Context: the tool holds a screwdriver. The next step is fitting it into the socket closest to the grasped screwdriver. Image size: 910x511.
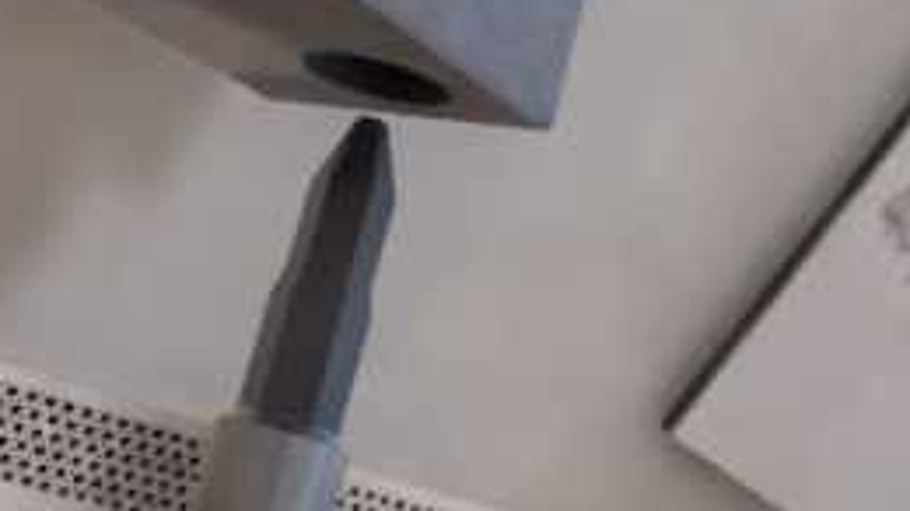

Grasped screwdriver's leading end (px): (373, 120)
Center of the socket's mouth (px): (375, 79)
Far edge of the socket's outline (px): (371, 95)
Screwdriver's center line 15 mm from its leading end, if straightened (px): (315, 337)
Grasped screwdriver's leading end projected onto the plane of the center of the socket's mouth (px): (382, 87)
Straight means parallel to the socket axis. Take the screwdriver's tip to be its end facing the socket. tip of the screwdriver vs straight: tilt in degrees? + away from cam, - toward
+5°
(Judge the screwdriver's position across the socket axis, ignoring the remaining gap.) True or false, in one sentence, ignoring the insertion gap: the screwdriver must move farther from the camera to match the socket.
False, it must not move farther from the camera.
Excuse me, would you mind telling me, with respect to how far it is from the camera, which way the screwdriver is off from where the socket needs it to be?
Too far from the camera
